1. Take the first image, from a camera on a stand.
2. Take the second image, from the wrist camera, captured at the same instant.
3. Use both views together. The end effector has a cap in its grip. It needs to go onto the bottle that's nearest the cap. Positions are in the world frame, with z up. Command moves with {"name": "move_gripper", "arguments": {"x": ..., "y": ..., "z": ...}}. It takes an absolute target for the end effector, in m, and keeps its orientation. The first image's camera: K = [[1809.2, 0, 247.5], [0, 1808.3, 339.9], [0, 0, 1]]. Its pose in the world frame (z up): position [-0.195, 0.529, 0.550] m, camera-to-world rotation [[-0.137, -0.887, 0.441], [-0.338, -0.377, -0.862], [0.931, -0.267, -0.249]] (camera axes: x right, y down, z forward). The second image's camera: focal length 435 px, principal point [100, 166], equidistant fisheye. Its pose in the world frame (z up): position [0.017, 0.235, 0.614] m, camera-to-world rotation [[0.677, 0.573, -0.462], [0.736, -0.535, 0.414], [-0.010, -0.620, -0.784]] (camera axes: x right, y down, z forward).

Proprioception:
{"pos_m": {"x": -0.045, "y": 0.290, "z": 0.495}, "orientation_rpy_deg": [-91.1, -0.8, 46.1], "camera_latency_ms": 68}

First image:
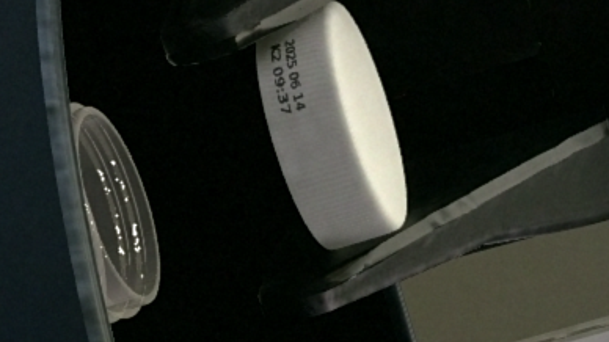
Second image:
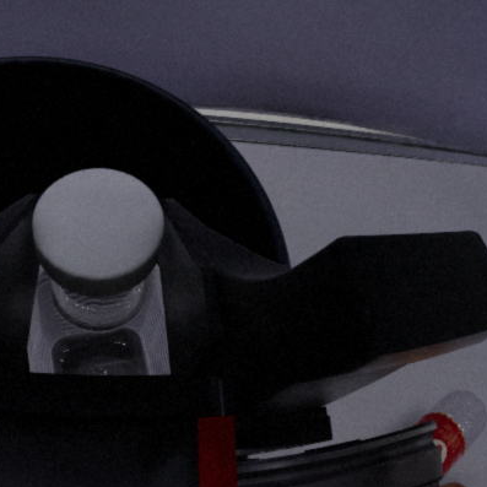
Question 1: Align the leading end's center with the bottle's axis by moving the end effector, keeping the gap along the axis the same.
{"name": "move_gripper", "arguments": {"x": -0.049, "y": 0.293, "z": 0.495}}

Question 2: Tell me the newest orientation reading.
[-91.1, -0.8, 46.1]
